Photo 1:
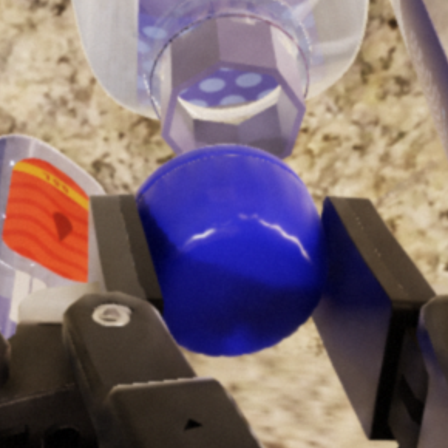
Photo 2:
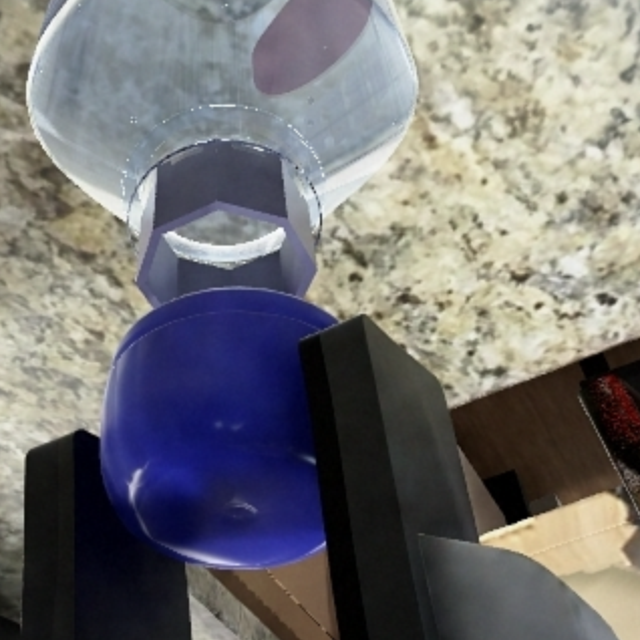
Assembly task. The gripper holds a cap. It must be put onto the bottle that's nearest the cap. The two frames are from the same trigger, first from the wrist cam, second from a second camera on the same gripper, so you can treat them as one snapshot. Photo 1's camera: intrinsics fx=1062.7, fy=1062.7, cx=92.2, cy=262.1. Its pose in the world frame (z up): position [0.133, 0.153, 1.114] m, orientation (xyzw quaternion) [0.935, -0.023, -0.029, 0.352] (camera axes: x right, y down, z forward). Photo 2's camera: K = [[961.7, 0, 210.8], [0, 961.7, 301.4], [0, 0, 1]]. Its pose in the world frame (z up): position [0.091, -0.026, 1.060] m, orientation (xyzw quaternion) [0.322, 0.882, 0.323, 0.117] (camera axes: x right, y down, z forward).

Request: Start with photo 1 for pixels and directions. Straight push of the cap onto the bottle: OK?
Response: No. Swing the cap's rear end 5 degrees left and 3 degrees away from the camera, pivoting on its leading end. Shift the cap 4.3 mm right and 2.4 mm toward the camera. Then slide it straight on.
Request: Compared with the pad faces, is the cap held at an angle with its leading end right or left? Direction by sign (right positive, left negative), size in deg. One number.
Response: 0
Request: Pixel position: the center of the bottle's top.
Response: (232, 123)
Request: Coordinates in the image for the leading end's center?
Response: (216, 219)
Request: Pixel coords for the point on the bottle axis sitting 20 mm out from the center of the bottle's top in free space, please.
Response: (240, 189)
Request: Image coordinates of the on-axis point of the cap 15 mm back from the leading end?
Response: (230, 274)
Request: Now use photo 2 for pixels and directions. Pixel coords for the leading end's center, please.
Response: (239, 370)
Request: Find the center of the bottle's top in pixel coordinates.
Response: (225, 276)
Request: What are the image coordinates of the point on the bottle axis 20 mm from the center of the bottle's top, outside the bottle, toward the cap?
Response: (227, 372)
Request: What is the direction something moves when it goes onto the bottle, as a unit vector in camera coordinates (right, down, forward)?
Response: [0.00, -0.64, 0.76]
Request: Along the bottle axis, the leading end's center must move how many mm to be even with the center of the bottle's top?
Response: 24.4 mm
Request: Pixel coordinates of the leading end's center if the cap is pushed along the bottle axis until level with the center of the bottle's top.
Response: (234, 250)
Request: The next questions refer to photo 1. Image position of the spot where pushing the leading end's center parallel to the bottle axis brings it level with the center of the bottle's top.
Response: (210, 136)
